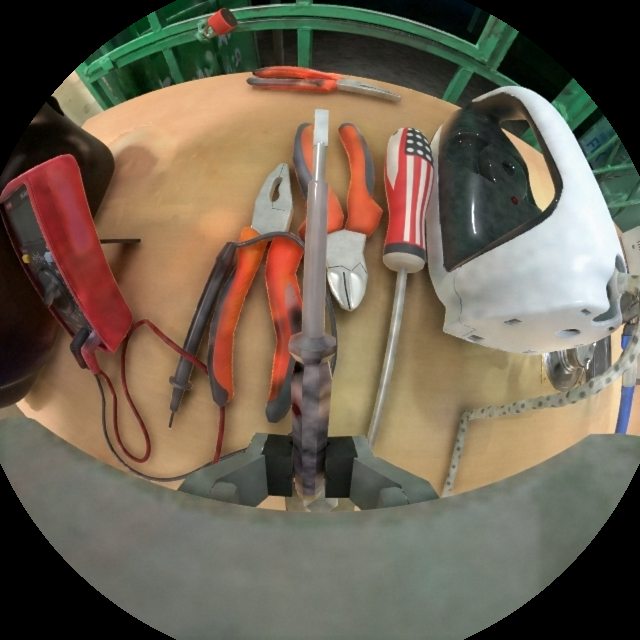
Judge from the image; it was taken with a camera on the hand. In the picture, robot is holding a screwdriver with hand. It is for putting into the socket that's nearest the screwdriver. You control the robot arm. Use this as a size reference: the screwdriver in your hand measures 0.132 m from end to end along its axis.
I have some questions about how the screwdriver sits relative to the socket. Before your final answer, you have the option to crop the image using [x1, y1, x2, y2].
[230, 420, 370, 560]
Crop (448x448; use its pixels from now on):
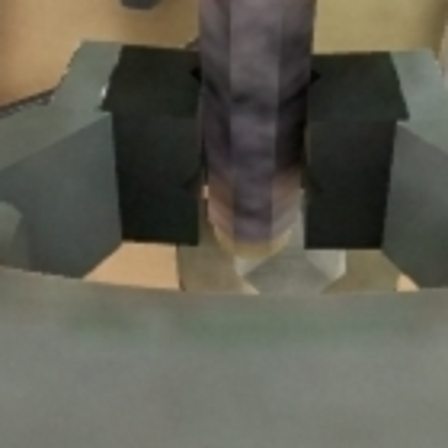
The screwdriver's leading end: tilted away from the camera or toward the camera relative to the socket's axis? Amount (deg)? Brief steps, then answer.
If it were straight, the screwdriver would be seen about 32° from end-on
It's seen about 30° from end-on
Its tail end leans 32 - 30 = 2° toward the camera, so its leading end points away from the camera
So: Away, 2°
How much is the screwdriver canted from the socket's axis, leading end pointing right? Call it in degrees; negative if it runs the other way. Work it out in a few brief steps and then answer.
Leading end at (252, 232)
30 mm back along its center line: (255, 100)
If it were straight, that would be at (252, 95)
The difference has a component of 3.0 px right
At about 9.13 px/mm, that's 3.0 / 9.13 = 0.3 mm
Its tail end leans asin(0.3 / 30) = 1° that way, so its leading end points left
So: -1
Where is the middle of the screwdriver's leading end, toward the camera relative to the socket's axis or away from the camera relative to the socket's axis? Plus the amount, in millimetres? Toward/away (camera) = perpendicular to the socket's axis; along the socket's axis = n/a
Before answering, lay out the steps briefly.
Leading end at (252, 232), socket at (289, 253)
Gap along the axis ≈ 10.7 mm
Pushed straight in, it lands at (252, 267)
Its miss has a component of 15.5 px toward the camera
Scale that way ≈ 5.46 px/mm
Offset = 15.5 / 5.46 = 2.8 mm
So: Toward, 2.8 mm
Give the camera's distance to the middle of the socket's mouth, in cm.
12.4 cm
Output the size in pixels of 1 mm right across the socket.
6.8
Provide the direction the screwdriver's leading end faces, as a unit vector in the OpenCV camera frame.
[-0.04, 0.95, 0.32]
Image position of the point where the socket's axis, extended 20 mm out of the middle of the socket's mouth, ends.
(294, 180)
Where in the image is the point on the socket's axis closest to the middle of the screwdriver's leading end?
(291, 217)
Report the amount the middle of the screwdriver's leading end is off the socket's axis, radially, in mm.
6.0 mm
